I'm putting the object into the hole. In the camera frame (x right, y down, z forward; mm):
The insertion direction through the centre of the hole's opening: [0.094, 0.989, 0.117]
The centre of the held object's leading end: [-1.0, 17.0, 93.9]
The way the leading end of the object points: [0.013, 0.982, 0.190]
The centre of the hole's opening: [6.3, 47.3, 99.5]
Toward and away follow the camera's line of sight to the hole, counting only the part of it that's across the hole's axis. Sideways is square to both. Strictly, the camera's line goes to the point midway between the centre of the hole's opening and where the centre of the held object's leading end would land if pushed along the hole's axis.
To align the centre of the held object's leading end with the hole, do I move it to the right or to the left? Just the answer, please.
Right
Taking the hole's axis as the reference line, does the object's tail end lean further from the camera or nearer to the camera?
Nearer
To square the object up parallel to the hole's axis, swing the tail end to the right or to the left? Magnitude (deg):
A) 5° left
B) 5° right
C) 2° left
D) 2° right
A
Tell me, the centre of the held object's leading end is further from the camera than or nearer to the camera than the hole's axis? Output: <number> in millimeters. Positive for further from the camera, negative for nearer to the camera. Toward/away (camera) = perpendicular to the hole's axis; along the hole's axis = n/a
-1.9
